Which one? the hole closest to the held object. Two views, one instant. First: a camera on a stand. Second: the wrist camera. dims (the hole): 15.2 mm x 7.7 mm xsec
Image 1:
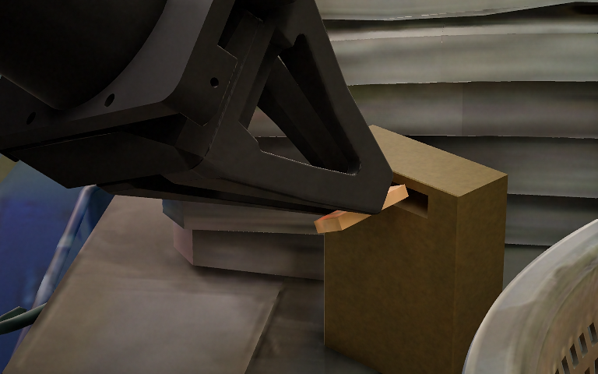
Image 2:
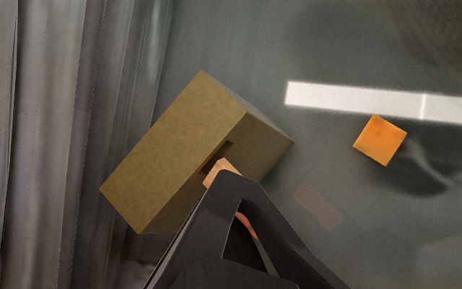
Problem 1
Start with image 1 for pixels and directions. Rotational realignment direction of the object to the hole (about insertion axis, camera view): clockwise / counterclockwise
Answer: clockwise
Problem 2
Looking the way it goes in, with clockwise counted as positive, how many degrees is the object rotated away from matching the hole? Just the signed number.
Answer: -24
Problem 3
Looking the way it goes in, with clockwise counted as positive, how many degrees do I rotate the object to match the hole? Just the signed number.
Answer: +24
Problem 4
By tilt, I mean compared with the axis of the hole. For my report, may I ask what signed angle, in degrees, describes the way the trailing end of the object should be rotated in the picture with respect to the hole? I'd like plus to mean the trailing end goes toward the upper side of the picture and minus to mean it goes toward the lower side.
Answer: +2°
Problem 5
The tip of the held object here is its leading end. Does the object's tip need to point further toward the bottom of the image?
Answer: Yes
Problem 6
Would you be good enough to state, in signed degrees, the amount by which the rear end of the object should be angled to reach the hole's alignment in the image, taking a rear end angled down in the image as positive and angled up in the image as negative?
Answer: -2°
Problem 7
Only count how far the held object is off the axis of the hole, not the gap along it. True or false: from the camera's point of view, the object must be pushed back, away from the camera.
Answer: False
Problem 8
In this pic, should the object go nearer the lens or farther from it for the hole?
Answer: Nearer
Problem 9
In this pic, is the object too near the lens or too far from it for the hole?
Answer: Too far
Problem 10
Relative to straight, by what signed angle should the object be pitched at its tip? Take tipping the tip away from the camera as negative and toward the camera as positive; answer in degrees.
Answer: -3°
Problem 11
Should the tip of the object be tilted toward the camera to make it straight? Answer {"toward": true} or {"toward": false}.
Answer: {"toward": false}
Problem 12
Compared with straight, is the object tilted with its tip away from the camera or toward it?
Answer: It's tilted with its tip toward the camera.
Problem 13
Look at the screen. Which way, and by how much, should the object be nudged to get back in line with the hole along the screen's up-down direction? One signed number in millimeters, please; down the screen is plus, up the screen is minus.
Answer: +4 mm
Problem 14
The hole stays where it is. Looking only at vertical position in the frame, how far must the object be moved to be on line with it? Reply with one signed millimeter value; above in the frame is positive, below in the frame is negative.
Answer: -4 mm
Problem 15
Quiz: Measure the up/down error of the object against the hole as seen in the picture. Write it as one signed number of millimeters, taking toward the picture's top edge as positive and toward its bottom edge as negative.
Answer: +4 mm
